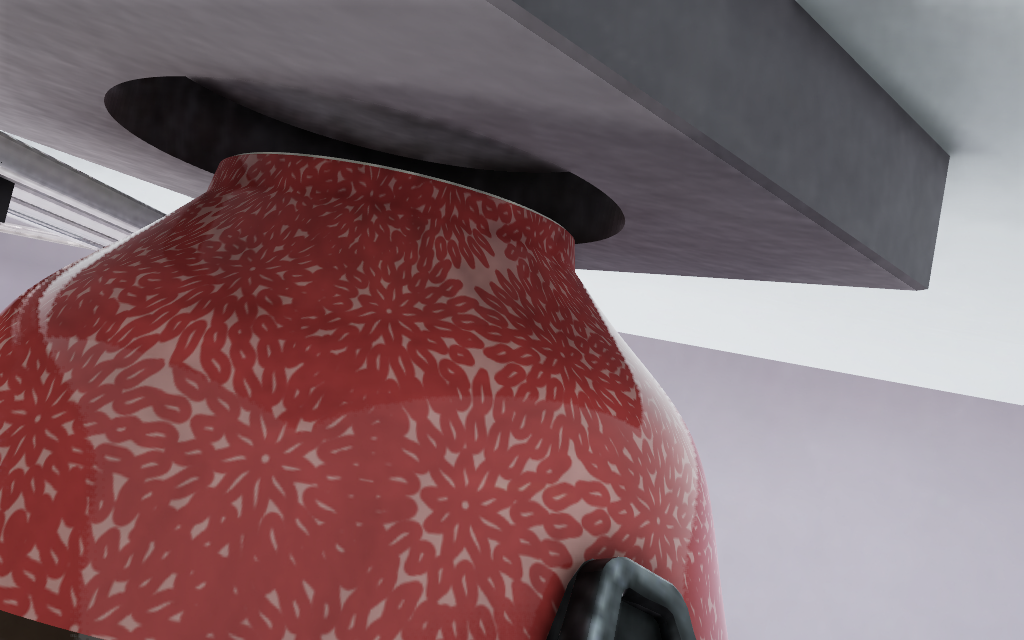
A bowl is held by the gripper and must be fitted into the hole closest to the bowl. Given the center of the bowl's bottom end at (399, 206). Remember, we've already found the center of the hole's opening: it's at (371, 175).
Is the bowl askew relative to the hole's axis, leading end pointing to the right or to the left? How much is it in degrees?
left, 1°
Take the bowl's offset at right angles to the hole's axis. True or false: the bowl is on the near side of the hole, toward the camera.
False
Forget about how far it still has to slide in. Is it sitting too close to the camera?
No
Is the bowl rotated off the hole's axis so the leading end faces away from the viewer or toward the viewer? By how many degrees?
toward, 1°
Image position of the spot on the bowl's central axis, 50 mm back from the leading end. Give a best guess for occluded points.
(329, 544)
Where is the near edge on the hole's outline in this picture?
(381, 105)
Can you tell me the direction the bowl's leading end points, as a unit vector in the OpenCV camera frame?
[0.19, -0.98, 0.10]
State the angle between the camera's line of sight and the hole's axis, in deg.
78°
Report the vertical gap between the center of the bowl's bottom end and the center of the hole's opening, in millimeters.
2.5 mm
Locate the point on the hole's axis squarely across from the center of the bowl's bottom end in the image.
(367, 192)
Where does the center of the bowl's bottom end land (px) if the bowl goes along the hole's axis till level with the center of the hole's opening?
(403, 190)
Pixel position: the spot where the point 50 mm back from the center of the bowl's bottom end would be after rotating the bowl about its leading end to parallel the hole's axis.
(325, 544)
